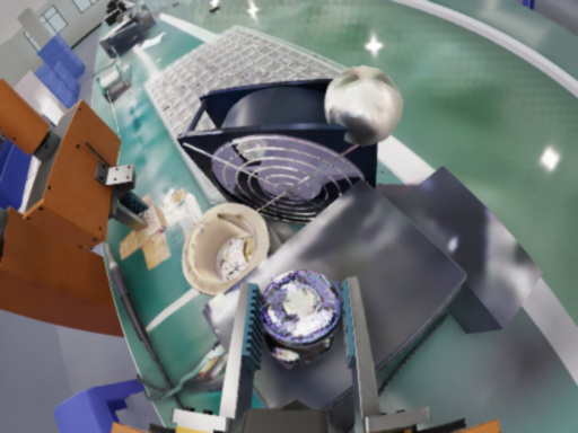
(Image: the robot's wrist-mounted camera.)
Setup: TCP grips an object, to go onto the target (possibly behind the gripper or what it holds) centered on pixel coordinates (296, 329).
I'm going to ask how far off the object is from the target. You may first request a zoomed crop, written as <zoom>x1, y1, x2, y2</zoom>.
<zoom>240, 210, 400, 370</zoom>
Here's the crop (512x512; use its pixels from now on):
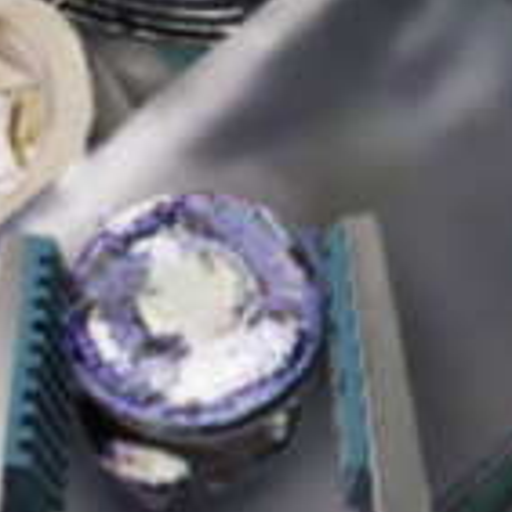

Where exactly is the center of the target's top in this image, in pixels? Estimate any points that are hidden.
(179, 381)

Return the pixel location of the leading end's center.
(196, 321)

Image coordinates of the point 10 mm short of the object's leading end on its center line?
(191, 300)

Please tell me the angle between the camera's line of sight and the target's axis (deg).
12°

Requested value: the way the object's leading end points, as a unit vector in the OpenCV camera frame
[0.12, 0.65, 0.75]

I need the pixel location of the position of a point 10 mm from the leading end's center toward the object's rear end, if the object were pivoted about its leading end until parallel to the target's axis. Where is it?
(184, 315)

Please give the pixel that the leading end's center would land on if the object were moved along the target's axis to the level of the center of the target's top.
(204, 325)

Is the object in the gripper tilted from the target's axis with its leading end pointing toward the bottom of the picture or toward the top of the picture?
down

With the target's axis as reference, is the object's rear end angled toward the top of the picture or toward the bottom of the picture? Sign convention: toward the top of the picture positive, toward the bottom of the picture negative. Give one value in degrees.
15

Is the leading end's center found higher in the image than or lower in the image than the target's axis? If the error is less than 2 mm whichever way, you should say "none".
higher

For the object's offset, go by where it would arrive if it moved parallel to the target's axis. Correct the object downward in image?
Yes

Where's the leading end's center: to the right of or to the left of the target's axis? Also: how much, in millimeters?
right, 5 mm

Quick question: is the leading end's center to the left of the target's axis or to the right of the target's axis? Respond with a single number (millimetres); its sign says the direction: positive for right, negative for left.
5

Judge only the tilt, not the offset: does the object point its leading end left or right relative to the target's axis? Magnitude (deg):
left, 7°

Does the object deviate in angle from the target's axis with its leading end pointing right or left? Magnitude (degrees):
left, 7°
